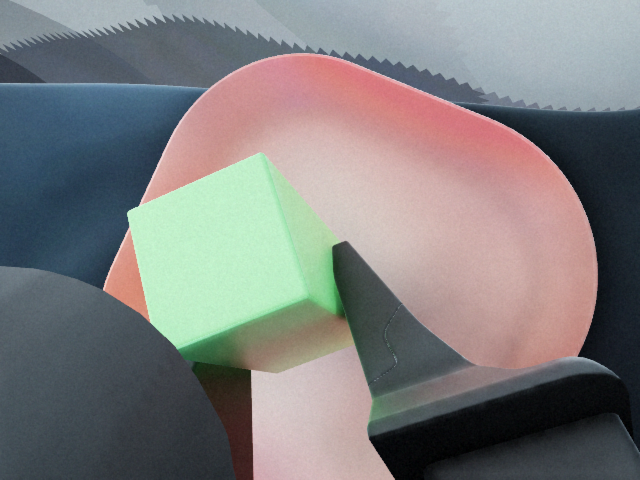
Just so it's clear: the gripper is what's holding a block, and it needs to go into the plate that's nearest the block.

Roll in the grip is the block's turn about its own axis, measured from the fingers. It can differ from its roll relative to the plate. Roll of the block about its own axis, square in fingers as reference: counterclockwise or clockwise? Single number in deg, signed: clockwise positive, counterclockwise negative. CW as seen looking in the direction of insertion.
-2

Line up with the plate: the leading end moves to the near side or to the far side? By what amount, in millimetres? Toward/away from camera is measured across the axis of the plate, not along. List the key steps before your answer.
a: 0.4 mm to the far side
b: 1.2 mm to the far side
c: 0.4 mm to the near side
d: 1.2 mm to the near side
Leading end at (308,306), plate at (312,304)
Gap along the axis ≈ 7.5 mm
Pushed straight in, it lands at (317,304)
Its miss has a component of 4.0 px to the near side
Scale that way ≈ 3.33 px/mm
Offset = 4.0 / 3.33 = 1.2 mm
Answer: b

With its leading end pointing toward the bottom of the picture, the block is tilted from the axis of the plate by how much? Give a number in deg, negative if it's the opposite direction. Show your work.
Leading end at (308,306)
50 mm back along its center line: (233,263)
If it were straight, that would be at (221,319)
The difference has a component of 53.5 px toward the top of the picture
At about 5.29 px/mm, that's 53.5 / 5.29 = 10.1 mm
Its tail end leans asin(10.1 / 50) = 12° that way, so its leading end points toward the bottom of the picture
Answer: +12

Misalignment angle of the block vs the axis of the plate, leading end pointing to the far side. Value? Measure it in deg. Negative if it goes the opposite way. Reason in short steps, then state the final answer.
Leading end at (308,306)
50 mm back along its center line: (233,263)
If it were straight, that would be at (221,319)
The difference has a component of 16.3 px to the near side
At about 4.78 px/mm, that's 16.3 / 4.78 = 3.4 mm
Its tail end leans asin(3.4 / 50) = 4° that way, so its leading end points to the far side
Answer: +4

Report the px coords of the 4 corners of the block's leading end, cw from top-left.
(247,277), (340,239), (375,337), (275,374)

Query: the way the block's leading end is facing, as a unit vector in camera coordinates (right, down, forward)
[0.27, 0.27, 0.93]

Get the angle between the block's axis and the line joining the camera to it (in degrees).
19
